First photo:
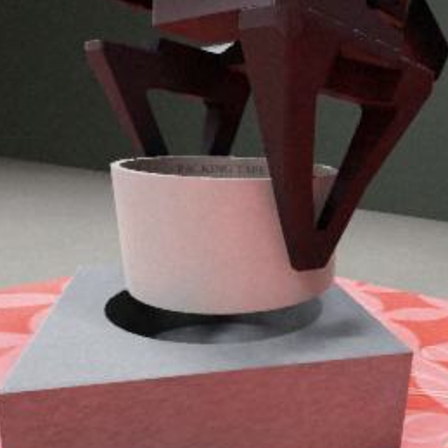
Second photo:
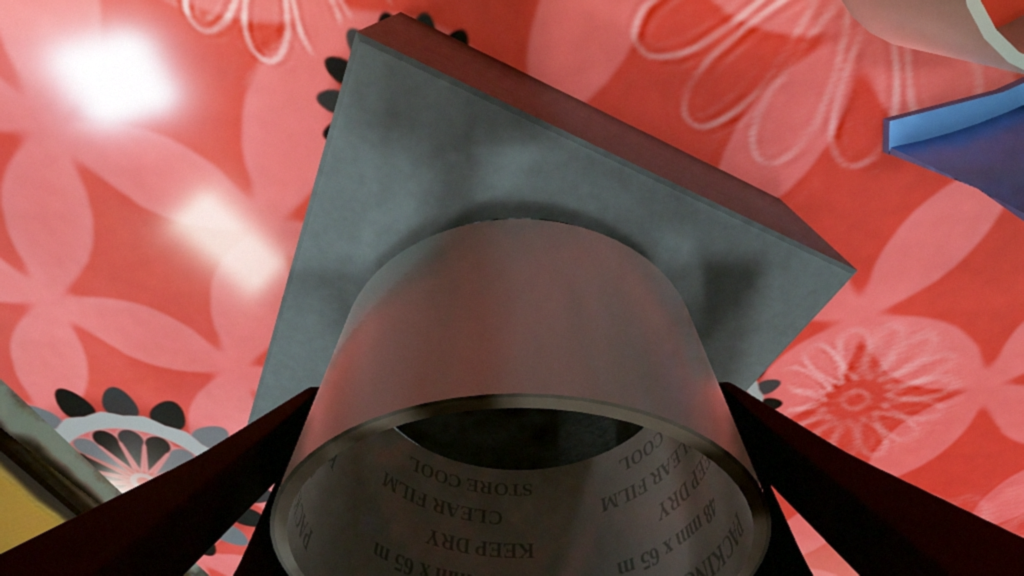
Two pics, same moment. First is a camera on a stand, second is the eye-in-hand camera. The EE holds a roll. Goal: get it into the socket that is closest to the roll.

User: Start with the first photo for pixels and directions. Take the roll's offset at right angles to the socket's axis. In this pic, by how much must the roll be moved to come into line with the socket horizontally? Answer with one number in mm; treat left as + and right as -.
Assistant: +5.9 mm

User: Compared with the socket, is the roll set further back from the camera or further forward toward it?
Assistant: Further back

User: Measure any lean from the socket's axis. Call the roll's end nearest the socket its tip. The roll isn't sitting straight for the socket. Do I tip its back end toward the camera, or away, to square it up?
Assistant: Away

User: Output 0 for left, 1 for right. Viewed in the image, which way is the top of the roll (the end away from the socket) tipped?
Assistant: 0

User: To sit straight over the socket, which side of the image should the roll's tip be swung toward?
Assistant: Left

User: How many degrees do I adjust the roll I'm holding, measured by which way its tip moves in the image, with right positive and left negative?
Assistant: -3.7°
